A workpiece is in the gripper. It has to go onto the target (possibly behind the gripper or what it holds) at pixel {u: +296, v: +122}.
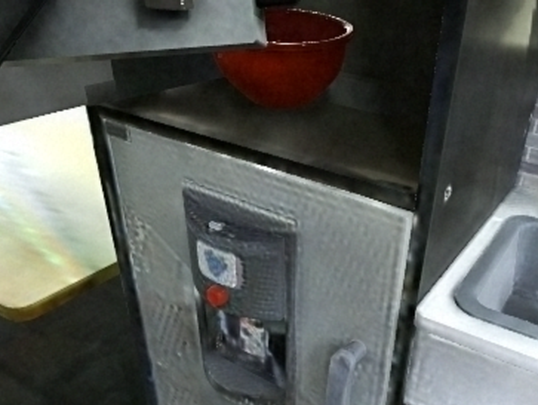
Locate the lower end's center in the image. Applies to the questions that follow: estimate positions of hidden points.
[281, 98]
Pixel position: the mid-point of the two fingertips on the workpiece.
[217, 37]
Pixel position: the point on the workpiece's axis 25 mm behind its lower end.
[280, 64]
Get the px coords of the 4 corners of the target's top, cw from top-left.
[96, 104], [223, 77], [485, 139], [416, 197]
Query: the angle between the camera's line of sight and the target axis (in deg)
73
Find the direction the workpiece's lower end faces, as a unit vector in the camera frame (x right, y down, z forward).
[-0.07, 0.78, 0.62]
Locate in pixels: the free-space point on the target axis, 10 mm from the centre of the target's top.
[296, 110]
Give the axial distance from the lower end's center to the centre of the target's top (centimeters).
1.99
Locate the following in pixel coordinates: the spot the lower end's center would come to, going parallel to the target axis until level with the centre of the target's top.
[282, 123]
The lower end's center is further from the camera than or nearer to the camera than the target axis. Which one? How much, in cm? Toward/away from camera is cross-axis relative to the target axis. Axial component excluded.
Can't tell exactly from this view: probably between 1.50 cm nearer and 0.20 cm further. I'd look again from closer, or from another side.
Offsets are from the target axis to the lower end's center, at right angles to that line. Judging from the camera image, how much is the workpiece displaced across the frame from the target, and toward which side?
11.2 mm toward the left
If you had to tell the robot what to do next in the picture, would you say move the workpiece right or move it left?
I'd say move it right.
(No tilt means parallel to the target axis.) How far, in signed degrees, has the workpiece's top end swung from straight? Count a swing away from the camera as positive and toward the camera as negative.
-5°
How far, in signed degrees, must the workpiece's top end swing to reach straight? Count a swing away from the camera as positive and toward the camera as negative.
+5°
